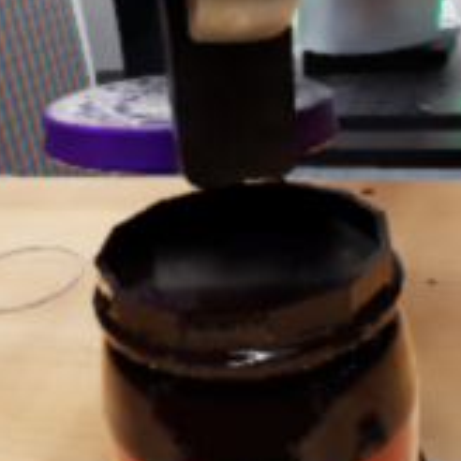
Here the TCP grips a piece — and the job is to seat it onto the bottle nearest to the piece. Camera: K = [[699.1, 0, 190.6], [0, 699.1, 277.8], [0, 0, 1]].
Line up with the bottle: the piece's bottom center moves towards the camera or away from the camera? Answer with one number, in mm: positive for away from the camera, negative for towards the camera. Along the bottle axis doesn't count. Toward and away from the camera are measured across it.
-27.8
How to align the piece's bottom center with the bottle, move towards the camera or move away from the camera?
Towards
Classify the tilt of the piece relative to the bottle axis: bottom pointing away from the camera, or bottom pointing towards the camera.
Towards
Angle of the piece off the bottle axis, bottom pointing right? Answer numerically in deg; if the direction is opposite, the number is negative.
-4.2
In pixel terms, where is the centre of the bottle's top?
(239, 235)
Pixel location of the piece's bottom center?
(190, 135)
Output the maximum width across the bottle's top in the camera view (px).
297
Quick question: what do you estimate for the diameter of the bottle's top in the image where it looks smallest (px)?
130
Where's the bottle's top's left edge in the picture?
(94, 254)
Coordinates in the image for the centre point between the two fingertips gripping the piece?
(199, 163)
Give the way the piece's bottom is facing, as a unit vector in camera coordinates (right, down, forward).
[0.06, 0.91, 0.40]
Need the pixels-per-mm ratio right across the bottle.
4.9
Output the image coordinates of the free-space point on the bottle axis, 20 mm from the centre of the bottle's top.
(229, 142)
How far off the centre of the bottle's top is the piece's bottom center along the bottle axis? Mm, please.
13.8 mm
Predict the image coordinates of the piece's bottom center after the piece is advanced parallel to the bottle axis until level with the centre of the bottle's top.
(198, 190)
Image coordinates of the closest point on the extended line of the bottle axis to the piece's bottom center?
(232, 172)
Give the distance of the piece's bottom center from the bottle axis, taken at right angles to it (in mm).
28.9
